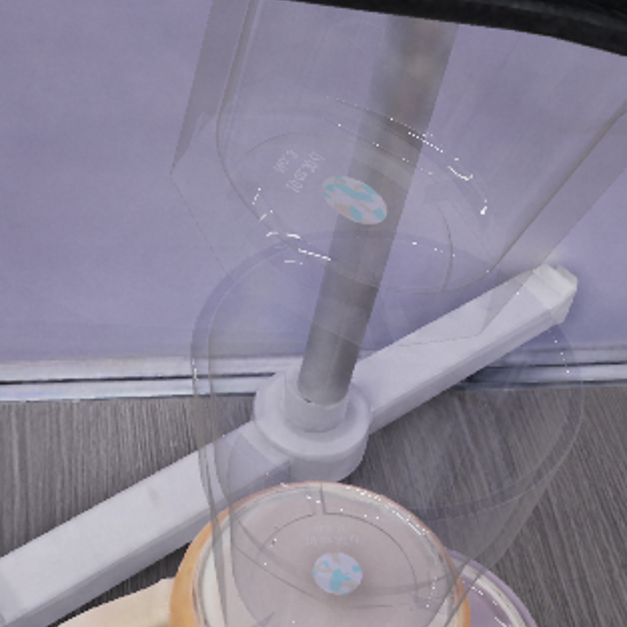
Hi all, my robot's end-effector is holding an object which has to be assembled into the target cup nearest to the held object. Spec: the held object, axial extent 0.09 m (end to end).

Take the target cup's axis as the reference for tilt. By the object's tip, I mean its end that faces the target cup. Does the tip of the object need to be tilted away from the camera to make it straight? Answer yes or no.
yes
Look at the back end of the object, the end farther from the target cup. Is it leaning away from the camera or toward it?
Away
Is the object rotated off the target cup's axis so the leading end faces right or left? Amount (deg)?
Left, 14 degrees
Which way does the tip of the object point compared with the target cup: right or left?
Left
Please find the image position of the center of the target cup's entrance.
[390, 358]
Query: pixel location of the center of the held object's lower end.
[342, 223]
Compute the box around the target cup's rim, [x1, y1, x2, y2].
[208, 237, 568, 506]
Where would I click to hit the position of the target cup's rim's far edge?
[411, 242]
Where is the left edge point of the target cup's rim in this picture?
[211, 320]
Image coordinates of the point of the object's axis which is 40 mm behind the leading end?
[437, 40]
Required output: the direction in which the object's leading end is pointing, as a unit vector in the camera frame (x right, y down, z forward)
[-0.38, 0.63, 0.67]
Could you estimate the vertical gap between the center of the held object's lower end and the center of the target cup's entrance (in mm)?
33 mm
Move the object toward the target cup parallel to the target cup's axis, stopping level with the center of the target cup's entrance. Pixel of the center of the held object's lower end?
[321, 342]
